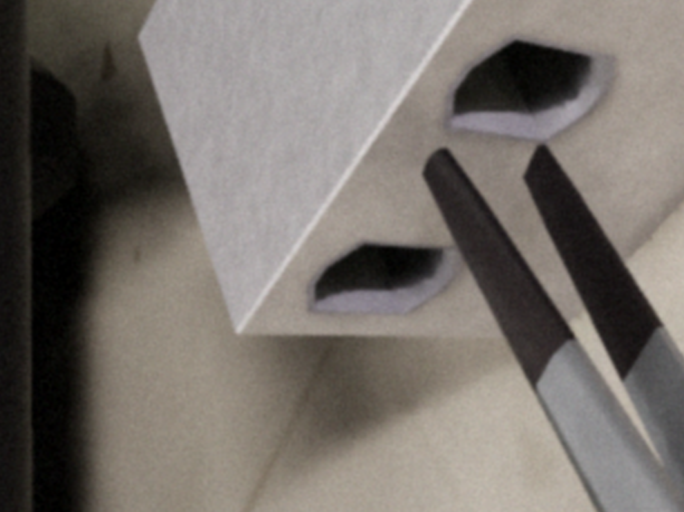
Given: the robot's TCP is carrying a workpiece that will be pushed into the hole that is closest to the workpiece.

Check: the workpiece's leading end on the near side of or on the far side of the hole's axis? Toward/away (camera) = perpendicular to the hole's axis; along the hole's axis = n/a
Far side

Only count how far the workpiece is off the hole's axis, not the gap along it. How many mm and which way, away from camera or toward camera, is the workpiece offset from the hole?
3 mm away from the camera.

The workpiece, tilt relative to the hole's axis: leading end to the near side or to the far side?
Far side

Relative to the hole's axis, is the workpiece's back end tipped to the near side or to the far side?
Near side

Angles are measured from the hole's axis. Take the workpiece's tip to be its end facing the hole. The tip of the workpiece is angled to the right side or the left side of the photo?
It is angled to the left side.

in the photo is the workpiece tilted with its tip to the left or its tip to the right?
left

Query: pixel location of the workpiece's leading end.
(486, 162)

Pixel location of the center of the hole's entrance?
(530, 92)

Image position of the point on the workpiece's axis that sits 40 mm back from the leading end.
(645, 438)

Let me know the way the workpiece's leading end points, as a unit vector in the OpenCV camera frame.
[-0.43, -0.73, 0.53]

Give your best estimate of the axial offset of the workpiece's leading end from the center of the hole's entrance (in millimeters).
4 mm

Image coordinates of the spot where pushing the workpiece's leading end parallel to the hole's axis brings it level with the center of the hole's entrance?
(474, 137)

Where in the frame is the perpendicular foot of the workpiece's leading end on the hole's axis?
(543, 117)

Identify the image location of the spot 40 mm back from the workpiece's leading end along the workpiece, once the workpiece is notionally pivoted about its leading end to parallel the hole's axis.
(628, 458)
